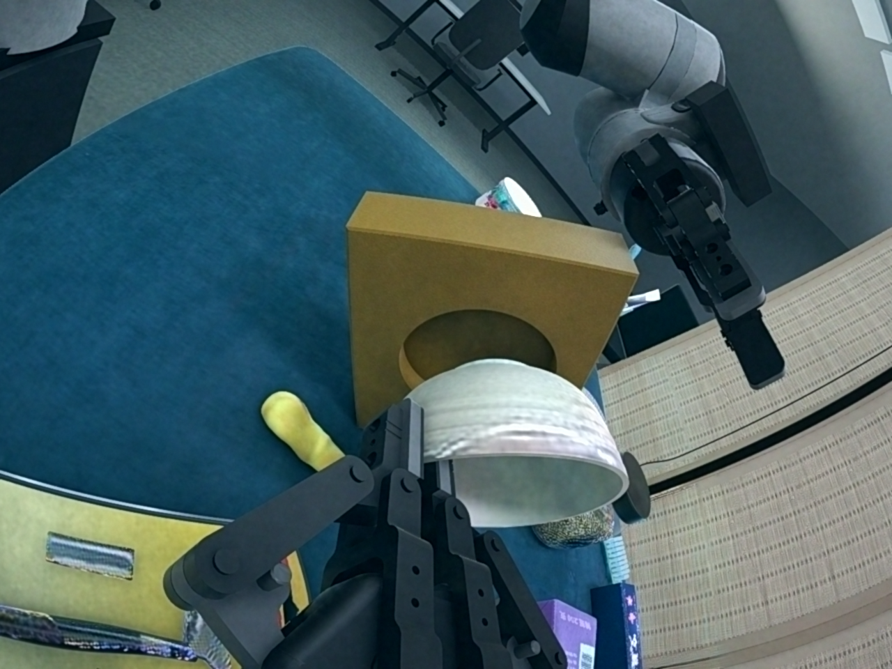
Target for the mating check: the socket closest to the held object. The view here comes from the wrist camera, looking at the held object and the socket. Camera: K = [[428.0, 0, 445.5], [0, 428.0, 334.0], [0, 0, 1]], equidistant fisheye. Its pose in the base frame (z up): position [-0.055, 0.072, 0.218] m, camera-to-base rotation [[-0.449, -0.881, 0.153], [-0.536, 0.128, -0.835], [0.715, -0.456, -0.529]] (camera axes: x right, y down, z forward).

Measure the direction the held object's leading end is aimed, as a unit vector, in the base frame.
[0.77, -0.63, 0.06]
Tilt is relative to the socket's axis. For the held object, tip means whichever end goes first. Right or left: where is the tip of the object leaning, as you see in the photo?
left
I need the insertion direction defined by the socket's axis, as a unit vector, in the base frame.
[0.67, -0.74, 0.00]
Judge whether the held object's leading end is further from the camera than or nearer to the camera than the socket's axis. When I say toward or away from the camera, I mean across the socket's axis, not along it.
Nearer
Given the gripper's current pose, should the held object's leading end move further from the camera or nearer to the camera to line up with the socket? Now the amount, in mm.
1 mm further
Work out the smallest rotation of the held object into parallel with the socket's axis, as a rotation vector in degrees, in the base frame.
[3, 2, -9]
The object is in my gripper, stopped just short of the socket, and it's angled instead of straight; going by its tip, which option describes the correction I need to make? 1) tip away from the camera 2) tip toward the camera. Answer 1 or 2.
1
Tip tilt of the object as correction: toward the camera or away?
As correction, the tip should be tilted 9.0° away from the camera.
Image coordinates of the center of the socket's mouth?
[477, 370]
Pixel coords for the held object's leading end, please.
[492, 386]
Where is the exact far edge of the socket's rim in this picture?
[476, 416]
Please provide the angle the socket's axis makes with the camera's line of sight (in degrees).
48.2
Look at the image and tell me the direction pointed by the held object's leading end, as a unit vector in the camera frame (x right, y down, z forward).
[0.04, -0.79, 0.61]
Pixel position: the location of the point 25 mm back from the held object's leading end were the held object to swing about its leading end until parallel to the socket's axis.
[491, 427]
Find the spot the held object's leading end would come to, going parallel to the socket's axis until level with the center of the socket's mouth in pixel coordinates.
[493, 368]
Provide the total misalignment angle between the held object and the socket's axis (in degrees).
9.5
